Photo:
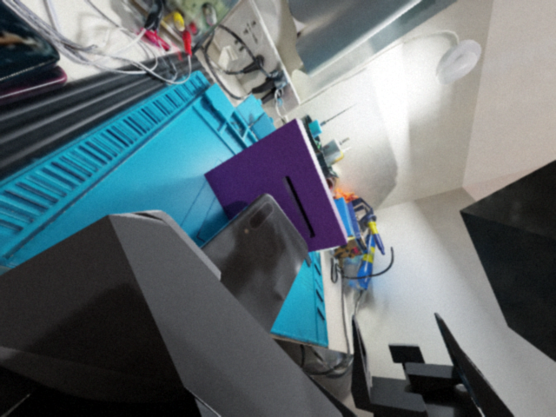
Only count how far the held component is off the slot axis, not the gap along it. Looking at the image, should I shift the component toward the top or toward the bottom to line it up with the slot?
Shift it toward the top of the image.
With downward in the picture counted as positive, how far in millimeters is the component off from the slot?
+5.4 mm
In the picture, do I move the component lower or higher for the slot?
Move it higher in the picture.
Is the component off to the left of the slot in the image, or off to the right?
It's off to the left.
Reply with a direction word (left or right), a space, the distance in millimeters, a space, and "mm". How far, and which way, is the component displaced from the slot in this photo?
left 6.0 mm
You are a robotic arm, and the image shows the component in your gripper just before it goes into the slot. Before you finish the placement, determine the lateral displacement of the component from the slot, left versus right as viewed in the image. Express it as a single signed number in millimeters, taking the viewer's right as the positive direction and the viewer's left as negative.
-6.0 mm
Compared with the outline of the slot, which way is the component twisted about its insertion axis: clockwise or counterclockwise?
It's twisted counterclockwise.
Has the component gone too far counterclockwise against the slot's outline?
Yes
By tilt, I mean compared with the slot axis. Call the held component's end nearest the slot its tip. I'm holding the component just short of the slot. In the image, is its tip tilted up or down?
Up
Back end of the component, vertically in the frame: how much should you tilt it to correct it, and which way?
13°, up
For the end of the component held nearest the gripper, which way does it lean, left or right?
left
